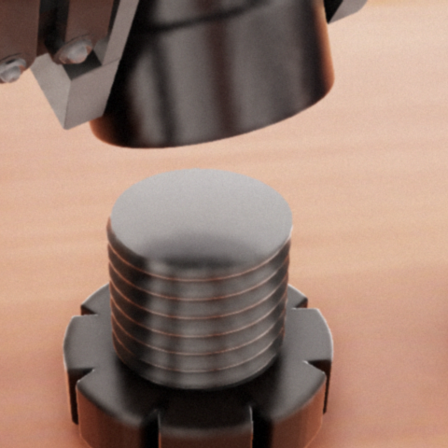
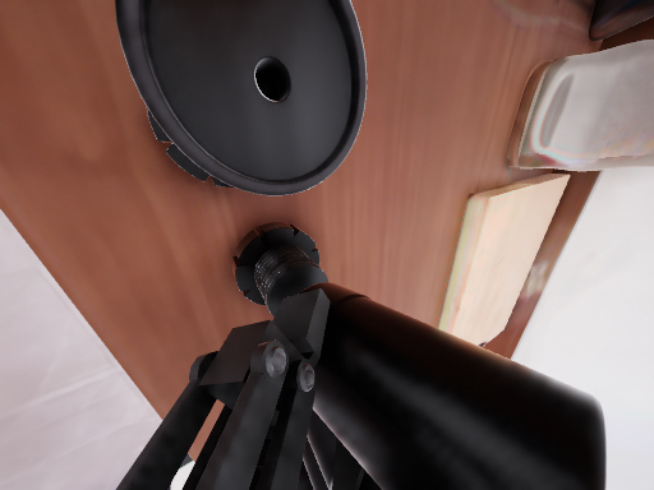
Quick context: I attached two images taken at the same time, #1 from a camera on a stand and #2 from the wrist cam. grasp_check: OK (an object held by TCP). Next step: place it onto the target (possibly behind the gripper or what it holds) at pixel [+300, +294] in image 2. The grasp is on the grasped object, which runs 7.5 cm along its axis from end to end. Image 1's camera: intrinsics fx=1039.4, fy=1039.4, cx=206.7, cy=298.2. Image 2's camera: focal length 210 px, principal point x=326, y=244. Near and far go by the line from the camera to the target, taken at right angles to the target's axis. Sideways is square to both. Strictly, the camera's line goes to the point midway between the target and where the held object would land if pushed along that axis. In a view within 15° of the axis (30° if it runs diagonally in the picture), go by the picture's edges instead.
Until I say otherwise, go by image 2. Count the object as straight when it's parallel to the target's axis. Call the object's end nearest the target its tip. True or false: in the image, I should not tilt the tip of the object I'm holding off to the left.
True
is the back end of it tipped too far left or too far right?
right
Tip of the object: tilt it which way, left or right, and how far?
15° to the right
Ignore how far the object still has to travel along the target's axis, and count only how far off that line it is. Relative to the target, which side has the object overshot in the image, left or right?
Left
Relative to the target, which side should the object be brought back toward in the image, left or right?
Right
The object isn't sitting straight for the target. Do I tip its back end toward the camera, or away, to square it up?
Away
